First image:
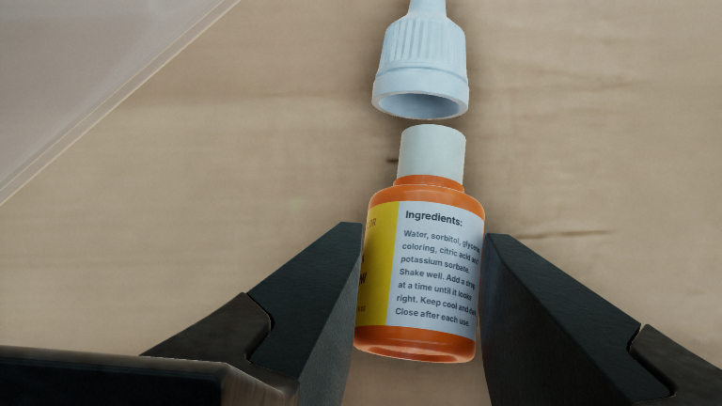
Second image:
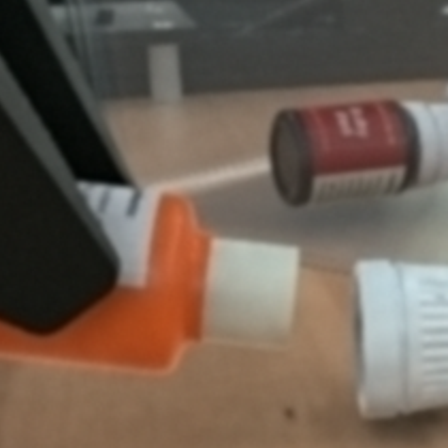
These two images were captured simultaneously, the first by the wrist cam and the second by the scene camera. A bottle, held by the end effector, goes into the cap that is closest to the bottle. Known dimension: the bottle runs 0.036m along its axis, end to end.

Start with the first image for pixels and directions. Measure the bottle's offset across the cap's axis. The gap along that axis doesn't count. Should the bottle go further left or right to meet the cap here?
left
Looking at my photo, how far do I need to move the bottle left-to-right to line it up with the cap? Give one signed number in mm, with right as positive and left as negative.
-2.8 mm
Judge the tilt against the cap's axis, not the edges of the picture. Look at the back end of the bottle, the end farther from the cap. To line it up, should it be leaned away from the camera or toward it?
Away
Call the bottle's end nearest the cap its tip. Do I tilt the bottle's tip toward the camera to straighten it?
Yes.
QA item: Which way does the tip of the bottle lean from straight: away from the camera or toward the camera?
The tip leans 9° away from the camera.
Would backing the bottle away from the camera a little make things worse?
No
